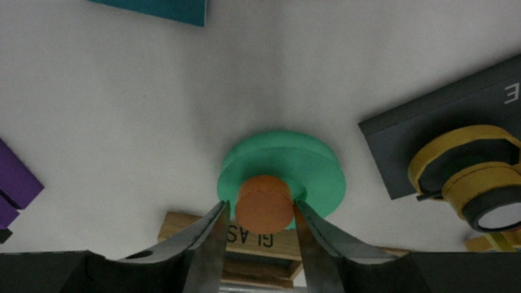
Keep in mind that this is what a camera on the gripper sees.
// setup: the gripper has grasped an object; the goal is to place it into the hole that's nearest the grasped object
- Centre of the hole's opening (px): (280, 195)
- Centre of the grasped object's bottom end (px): (264, 197)
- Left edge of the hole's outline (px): (254, 196)
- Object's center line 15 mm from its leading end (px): (264, 213)
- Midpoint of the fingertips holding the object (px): (264, 195)
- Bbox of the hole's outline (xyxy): [254, 177, 307, 211]
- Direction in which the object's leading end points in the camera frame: [0.01, -0.48, 0.88]
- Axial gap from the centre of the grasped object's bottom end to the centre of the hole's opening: 8.3 mm
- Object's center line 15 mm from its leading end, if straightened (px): (264, 217)
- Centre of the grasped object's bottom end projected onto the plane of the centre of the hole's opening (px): (264, 187)
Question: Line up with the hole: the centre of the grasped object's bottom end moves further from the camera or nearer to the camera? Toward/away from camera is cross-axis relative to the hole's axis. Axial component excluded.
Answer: Further
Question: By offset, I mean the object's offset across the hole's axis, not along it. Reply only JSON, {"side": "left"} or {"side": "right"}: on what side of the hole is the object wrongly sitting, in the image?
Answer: {"side": "left"}
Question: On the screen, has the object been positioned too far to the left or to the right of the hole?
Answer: It has been positioned too far to the left.
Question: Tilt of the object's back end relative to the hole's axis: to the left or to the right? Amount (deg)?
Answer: Right, 1°
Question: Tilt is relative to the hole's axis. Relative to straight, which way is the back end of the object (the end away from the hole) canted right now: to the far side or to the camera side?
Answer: Camera side
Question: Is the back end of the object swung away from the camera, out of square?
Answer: No
